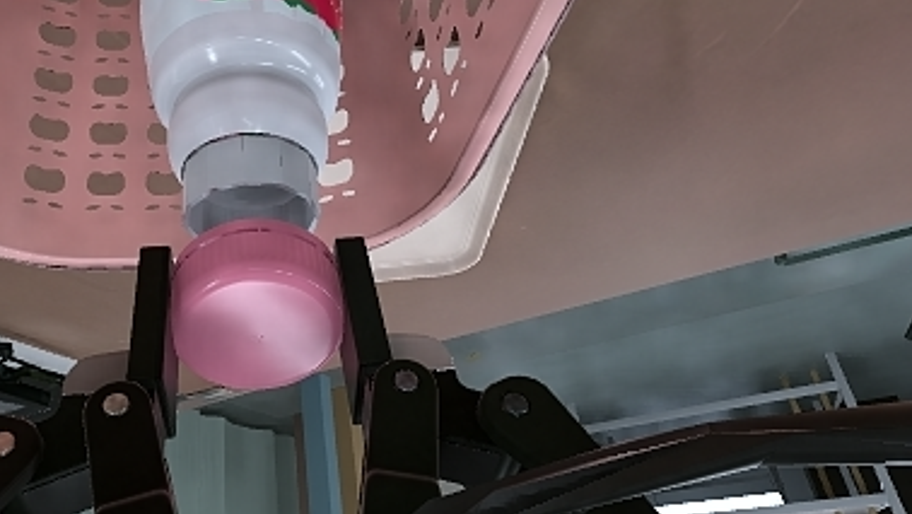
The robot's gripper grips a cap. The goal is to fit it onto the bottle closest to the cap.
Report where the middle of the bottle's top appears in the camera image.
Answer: (251, 221)
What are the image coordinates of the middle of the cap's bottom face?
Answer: (255, 286)
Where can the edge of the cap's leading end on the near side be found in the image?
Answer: (252, 218)
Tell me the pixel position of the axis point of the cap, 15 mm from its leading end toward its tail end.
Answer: (258, 332)
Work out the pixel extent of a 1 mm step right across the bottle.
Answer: 4.0
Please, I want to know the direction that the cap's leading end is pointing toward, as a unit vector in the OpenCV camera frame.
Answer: [-0.09, -0.65, 0.75]
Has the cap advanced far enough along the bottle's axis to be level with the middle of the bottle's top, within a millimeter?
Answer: no
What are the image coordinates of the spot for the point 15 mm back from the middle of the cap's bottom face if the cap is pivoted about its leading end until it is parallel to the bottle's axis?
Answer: (258, 346)
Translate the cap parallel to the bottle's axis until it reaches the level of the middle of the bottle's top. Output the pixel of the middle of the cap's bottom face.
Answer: (252, 220)
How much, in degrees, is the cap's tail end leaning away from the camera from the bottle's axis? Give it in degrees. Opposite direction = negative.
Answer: -22.6
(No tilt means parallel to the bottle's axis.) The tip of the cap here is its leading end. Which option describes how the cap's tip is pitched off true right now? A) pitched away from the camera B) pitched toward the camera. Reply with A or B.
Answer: A
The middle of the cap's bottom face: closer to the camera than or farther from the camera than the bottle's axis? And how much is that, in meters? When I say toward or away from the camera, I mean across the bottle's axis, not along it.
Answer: 0.000 m
